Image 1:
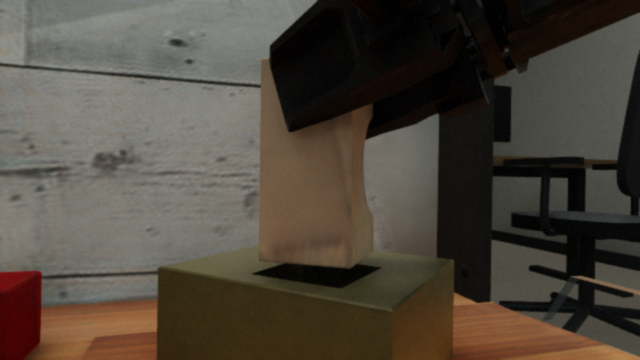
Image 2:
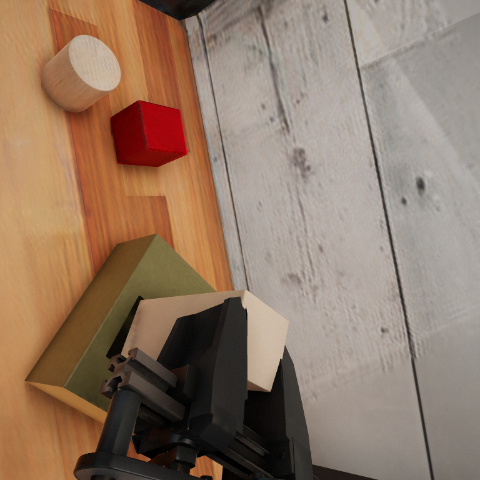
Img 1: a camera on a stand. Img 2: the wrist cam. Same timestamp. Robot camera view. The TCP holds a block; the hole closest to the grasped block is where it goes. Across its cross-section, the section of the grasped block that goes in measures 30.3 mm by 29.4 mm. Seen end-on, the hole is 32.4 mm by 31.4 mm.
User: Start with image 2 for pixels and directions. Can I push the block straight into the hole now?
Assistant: No. Turn the block 9° clockwise, as seen from its tail end. Then slide it straight in.
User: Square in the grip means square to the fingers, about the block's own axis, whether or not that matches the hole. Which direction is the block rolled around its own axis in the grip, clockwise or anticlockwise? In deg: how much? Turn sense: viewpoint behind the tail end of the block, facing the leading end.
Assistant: 9° anticlockwise
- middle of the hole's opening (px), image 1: (319, 270)
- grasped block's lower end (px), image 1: (320, 256)
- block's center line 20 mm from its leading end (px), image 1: (320, 195)
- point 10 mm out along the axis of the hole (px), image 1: (319, 240)
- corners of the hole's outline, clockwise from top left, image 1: (250, 273), (304, 257), (382, 267), (340, 289)
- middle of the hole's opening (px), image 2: (147, 342)
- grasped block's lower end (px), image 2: (153, 342)
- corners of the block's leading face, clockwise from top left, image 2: (140, 299), (185, 325), (166, 384), (115, 362)
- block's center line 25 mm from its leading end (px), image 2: (189, 342)
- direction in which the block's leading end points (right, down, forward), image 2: [-0.76, 0.16, 0.63]
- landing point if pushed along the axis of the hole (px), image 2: (147, 342)
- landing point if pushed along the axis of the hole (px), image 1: (319, 270)
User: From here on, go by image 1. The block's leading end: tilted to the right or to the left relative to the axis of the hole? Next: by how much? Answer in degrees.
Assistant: 0°
